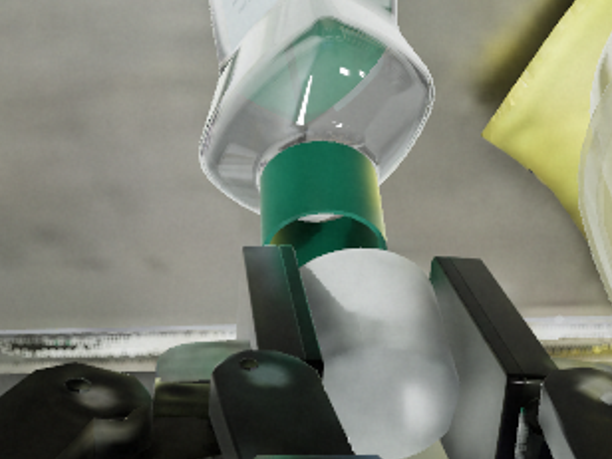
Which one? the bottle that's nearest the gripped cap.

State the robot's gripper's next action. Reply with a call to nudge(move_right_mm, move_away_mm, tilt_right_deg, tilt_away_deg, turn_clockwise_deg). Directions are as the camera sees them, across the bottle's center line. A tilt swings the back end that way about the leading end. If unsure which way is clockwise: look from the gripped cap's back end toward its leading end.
nudge(-3.8, 9.9, -4, 5, 0)
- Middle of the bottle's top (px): x=324, y=254
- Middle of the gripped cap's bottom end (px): x=354, y=308
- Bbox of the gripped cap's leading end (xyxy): [274, 247, 435, 363]
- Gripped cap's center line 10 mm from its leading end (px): x=364, y=360
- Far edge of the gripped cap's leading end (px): x=359, y=363
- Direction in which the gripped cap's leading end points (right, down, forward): [0.00, -0.57, 0.82]
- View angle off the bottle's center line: 47°
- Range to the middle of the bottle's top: 19.0 cm
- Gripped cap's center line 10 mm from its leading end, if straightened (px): x=360, y=365
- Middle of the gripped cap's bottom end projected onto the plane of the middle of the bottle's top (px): x=343, y=208
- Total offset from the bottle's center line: 11 mm
